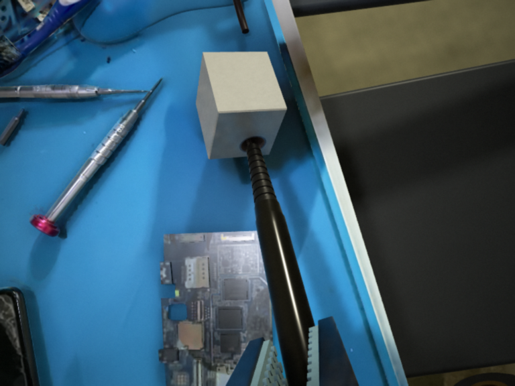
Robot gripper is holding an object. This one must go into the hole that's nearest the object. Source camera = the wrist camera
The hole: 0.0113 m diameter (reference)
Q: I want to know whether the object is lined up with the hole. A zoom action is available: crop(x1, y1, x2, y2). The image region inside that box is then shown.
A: crop(190, 100, 290, 200)
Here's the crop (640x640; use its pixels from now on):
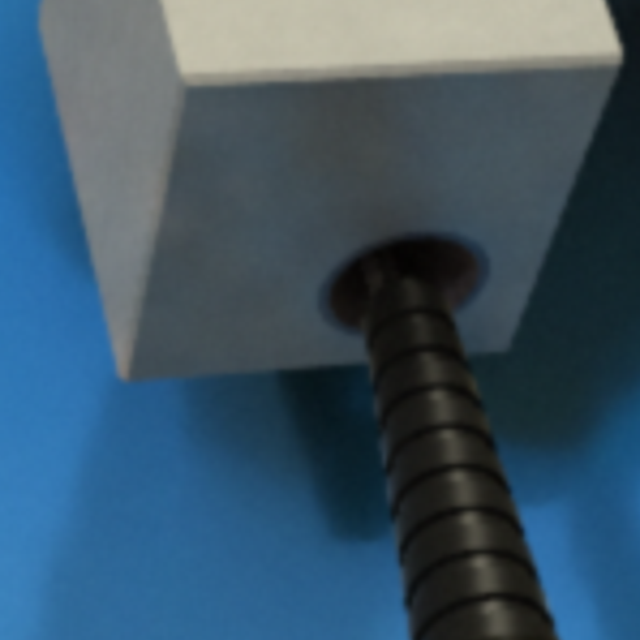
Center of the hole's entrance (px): (404, 285)
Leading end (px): (403, 302)
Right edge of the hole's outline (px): (479, 263)
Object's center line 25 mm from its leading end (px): (464, 560)
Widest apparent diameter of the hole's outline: 155 px
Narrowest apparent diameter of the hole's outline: 86 px
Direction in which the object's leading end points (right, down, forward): [-0.17, -0.75, 0.64]
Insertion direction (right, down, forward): [-0.24, -0.85, 0.46]
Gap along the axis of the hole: 3.1 mm
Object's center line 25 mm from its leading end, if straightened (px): (489, 600)
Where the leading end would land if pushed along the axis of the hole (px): (393, 268)

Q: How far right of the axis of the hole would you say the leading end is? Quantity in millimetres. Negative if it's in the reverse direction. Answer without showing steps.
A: -0.4

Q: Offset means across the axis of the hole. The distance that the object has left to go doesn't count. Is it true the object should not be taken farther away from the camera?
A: No

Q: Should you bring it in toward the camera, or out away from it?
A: Out away from it

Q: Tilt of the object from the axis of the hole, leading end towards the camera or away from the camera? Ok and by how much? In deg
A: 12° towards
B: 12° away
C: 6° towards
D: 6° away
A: B

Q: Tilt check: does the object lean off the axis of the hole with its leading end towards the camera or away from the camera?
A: Away
